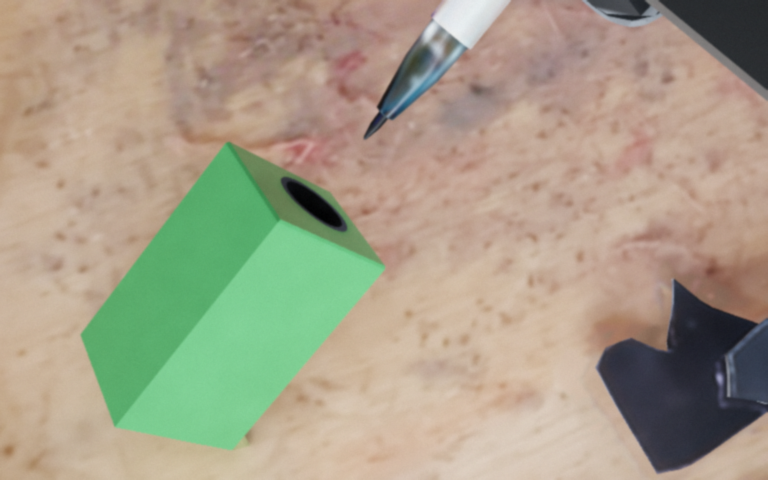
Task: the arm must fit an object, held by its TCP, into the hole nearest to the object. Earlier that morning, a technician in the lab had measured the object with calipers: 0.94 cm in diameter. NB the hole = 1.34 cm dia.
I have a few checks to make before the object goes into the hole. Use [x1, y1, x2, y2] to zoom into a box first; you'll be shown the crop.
[190, 0, 510, 320]
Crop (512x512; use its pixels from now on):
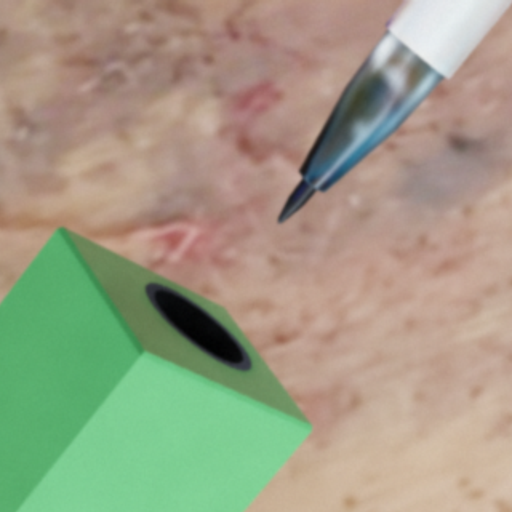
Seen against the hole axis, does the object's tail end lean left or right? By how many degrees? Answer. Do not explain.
0°
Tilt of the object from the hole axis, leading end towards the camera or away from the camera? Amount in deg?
towards, 1°
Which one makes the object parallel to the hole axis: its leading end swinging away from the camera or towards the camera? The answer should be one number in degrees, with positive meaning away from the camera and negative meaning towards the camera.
1
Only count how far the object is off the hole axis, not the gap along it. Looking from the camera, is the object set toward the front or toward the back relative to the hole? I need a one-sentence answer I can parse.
It is set toward the front.
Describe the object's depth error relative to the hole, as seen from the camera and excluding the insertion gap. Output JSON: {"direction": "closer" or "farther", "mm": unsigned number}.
{"direction": "closer", "mm": 3.4}
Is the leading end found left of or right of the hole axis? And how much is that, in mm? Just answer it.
left, 0.3 mm
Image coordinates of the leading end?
[277, 223]
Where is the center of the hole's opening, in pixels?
[199, 326]
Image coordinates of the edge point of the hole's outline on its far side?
[207, 315]
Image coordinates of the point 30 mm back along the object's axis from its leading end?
[445, 17]
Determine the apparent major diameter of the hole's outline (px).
111 px
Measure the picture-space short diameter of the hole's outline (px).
29 px
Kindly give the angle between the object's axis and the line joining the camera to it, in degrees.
80°
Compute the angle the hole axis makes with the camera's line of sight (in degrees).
75°
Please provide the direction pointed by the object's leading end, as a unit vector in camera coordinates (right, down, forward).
[-0.63, 0.74, 0.23]
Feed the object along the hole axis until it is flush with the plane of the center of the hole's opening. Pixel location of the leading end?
[192, 330]
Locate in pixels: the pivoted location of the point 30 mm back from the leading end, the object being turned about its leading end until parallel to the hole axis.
[444, 16]
